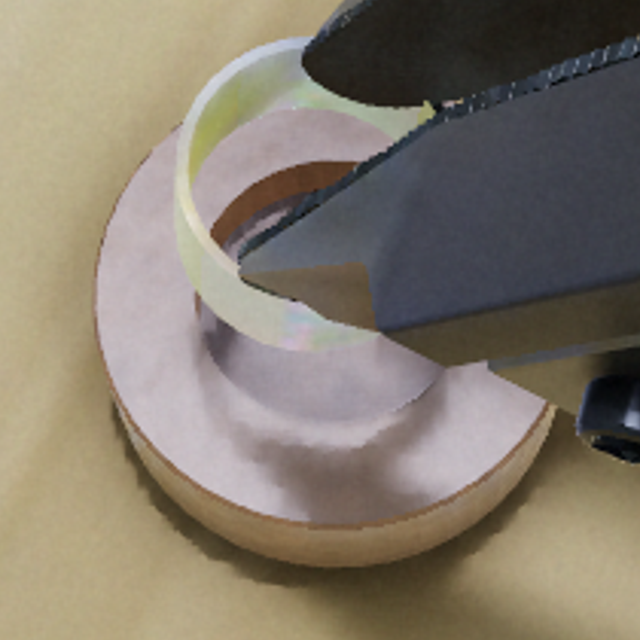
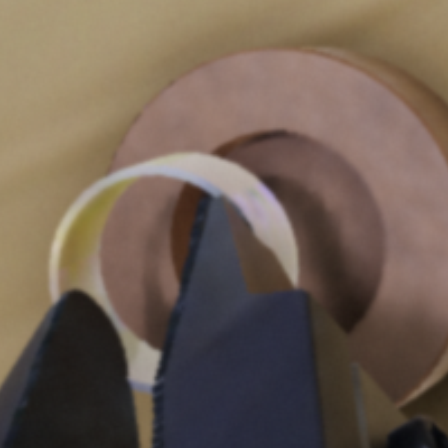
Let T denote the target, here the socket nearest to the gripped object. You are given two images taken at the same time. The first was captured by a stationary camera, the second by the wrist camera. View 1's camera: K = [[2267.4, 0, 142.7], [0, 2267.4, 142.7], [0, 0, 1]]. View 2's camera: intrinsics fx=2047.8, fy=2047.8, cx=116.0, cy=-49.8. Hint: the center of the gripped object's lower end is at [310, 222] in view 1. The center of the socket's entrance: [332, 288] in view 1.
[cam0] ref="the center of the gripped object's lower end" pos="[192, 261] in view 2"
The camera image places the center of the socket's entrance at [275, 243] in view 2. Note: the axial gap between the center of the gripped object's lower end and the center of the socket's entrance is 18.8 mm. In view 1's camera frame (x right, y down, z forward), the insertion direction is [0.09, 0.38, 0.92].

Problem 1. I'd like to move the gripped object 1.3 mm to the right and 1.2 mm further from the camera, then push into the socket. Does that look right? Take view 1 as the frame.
Not yet. Tilt the gripped object's back end 5 degrees to the left, pivoting on its leading end. Then make that move, and guide it straight in.

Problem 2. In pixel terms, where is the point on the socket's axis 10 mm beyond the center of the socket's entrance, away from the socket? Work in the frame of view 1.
[329, 246]

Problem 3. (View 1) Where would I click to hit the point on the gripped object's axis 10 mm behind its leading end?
[318, 171]

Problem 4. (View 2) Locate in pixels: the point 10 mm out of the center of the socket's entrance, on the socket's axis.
[242, 252]

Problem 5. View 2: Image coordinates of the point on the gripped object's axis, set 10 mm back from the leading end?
[159, 278]

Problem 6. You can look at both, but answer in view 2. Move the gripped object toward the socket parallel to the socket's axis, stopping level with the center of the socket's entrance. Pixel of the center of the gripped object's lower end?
[259, 244]

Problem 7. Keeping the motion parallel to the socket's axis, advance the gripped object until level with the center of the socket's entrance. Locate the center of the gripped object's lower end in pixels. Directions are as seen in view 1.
[316, 303]
